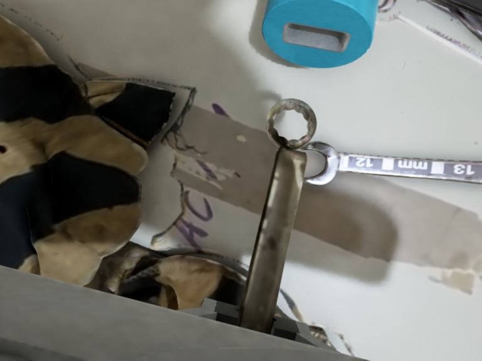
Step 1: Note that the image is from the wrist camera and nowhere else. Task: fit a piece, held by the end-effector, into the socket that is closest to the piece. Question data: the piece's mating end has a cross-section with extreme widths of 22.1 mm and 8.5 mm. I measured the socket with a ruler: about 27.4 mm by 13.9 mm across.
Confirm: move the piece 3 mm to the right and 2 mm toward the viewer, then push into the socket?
No. Tilt the piece's back end 4 degrees toward the viewer, pivoting on its leading end. Then make that move, and push it straight in.
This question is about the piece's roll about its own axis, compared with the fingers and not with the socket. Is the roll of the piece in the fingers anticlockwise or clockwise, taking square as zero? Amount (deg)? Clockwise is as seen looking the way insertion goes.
anticlockwise, 1 degree
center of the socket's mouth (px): [315, 38]
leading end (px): [295, 100]
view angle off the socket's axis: 54 degrees
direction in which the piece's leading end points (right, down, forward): [0.22, -0.97, 0.14]
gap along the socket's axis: 32 mm
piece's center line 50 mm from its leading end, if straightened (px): [273, 209]
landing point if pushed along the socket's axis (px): [307, 39]
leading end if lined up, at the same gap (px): [303, 100]
